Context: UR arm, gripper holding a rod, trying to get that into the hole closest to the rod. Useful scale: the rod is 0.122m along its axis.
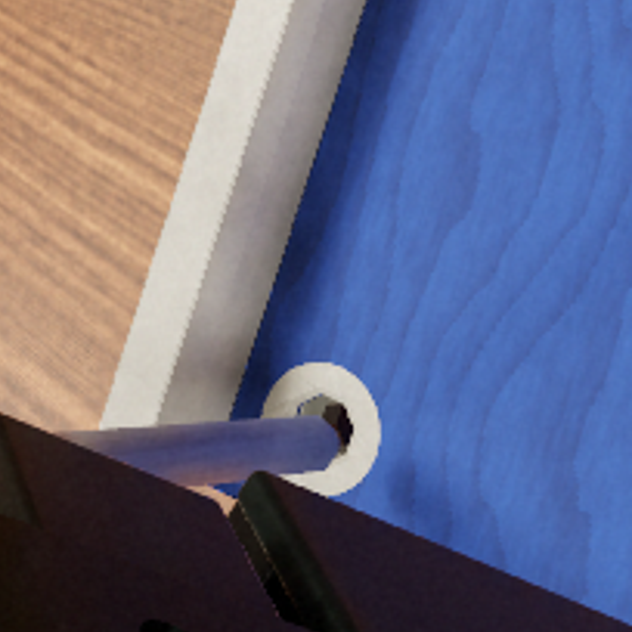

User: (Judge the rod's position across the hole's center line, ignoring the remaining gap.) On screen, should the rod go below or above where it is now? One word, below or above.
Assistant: above
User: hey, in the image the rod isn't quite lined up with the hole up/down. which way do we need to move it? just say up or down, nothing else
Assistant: up
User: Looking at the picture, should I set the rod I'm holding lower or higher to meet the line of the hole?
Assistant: higher
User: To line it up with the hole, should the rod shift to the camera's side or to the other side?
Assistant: the other side
